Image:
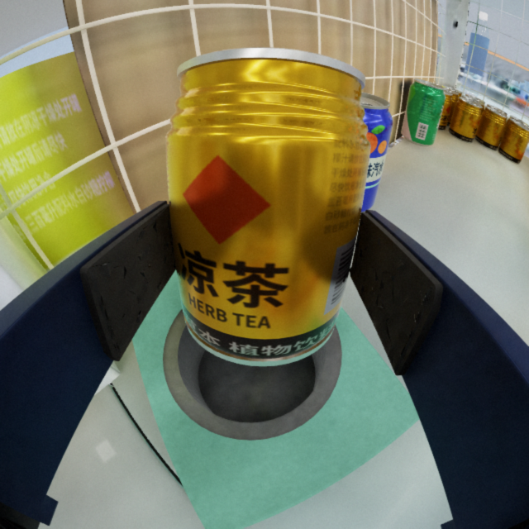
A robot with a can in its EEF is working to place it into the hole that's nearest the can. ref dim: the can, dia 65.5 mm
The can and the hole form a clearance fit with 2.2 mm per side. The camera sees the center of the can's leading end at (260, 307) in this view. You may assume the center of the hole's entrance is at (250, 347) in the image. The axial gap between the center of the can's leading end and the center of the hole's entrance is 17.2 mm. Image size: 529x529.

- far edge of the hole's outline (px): (241, 287)
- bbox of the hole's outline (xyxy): [177, 287, 325, 422]
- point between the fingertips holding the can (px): (264, 239)
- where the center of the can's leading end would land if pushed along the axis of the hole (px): (262, 325)
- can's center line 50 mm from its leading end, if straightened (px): (251, 216)

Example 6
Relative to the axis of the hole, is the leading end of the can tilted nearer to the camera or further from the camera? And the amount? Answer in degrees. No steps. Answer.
nearer, 19°

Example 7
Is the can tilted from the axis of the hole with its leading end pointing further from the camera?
no

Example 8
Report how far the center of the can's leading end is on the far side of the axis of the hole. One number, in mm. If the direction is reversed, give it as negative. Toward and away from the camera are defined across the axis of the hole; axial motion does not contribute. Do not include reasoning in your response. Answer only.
10.5

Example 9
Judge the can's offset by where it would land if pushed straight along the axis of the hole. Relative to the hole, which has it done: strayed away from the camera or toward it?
away

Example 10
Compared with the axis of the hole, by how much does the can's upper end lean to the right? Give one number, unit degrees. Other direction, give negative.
8

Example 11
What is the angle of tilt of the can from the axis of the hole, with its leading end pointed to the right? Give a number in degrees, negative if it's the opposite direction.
-8
